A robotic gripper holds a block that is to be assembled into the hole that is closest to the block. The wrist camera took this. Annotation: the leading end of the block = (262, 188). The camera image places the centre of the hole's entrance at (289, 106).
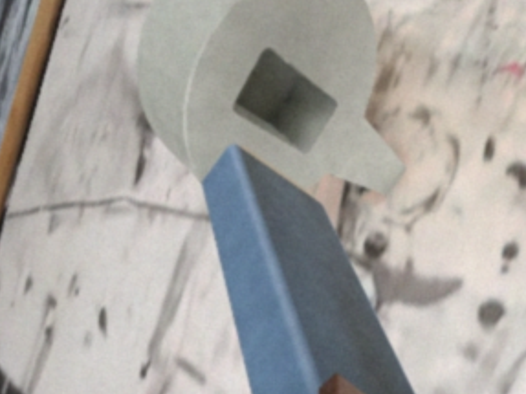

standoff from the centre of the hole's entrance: 27.1 mm
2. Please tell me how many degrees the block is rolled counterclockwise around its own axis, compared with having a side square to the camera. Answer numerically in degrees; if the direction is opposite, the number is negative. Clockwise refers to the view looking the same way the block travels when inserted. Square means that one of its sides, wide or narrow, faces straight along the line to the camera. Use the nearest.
33.2
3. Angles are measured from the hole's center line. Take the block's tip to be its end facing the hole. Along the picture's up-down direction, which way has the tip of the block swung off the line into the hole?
Upward
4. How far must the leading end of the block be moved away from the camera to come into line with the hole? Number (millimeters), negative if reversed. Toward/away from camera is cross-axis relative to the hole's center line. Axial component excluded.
16.3
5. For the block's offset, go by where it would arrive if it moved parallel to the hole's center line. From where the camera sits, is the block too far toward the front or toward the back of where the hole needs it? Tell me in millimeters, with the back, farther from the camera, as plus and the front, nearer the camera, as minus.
-16.3 mm
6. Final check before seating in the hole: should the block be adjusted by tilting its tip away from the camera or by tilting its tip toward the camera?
It should be adjusted by tilting its tip 19.9° toward the camera.
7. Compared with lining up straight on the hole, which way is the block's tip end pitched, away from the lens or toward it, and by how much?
Away from the lens, 19.9°
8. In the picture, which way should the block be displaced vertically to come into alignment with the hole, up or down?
Up
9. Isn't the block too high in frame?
No
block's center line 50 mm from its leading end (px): (302, 294)
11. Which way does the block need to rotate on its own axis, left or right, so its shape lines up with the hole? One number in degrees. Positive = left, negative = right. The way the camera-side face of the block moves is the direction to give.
1.4
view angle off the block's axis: 32.9 degrees
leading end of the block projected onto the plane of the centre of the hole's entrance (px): (217, 144)
